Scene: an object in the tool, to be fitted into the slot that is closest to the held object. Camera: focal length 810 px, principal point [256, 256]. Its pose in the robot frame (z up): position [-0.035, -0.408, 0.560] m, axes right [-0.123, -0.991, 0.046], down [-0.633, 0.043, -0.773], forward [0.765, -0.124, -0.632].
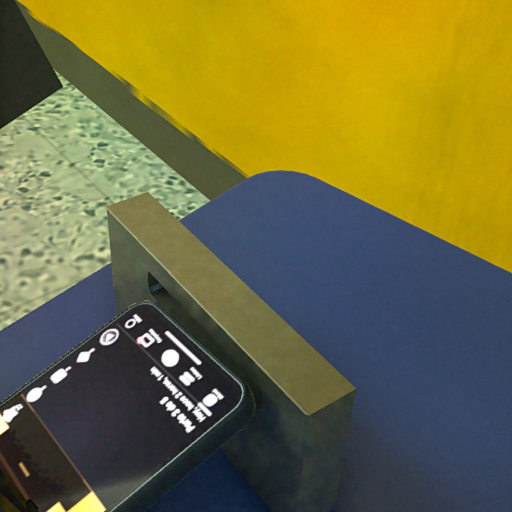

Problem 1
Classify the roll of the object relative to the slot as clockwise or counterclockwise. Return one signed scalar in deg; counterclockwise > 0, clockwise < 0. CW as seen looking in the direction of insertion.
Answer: 8

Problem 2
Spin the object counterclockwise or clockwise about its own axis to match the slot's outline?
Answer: Clockwise

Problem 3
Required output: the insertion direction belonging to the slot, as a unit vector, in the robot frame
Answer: [0.49, -0.87, 0.00]

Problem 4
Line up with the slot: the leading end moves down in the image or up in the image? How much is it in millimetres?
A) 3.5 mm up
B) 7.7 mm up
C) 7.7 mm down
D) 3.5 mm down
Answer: A

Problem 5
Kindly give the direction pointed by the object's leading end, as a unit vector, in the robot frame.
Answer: [0.50, -0.81, 0.30]

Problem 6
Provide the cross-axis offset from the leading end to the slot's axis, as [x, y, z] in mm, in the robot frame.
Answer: [4.5, 2.5, -0.8]

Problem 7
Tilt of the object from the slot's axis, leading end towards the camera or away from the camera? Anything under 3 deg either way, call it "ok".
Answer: Towards

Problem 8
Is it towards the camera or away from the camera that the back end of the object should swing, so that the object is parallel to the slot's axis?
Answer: Towards

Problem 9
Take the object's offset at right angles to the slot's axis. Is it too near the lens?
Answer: Yes

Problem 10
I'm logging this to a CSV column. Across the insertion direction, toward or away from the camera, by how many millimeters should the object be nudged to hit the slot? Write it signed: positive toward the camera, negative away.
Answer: -3.9

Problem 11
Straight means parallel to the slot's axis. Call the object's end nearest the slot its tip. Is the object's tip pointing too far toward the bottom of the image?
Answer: No

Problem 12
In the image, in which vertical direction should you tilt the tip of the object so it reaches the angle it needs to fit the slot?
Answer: Down
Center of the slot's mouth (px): [200, 337]
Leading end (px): [203, 346]
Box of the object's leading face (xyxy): [156, 299, 256, 398]
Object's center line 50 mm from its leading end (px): [92, 434]
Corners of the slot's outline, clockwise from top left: [147, 269], [262, 392], [261, 414], [148, 291]
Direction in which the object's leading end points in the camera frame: [0.76, -0.58, 0.29]
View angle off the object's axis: 80 deg
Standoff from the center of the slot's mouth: 2.0 mm
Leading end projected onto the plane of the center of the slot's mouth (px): [208, 344]
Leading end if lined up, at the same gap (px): [196, 339]
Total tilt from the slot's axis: 18 deg
